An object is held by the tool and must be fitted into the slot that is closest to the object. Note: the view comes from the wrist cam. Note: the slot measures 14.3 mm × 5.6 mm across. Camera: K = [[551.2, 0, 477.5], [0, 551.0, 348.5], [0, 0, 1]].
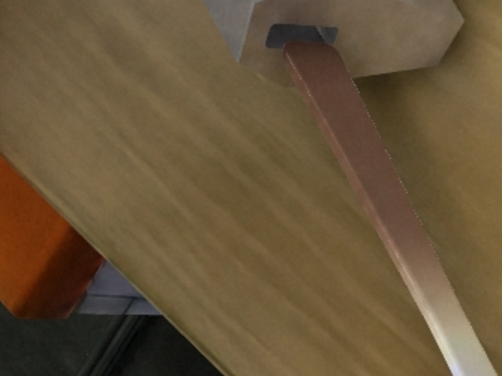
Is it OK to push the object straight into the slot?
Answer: Not yet. Swing the object's back end 2 degrees to the right, pivoting on its leading end. Shift the object 1.5 mm nearer to the camera. Then push it straight in.
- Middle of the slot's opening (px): [302, 37]
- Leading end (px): [305, 45]
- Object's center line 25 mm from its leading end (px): [362, 154]
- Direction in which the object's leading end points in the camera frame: [-0.46, -0.88, 0.12]
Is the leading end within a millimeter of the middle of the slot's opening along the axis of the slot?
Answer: Yes
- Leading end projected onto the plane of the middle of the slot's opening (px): [304, 43]
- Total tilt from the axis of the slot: 3 degrees
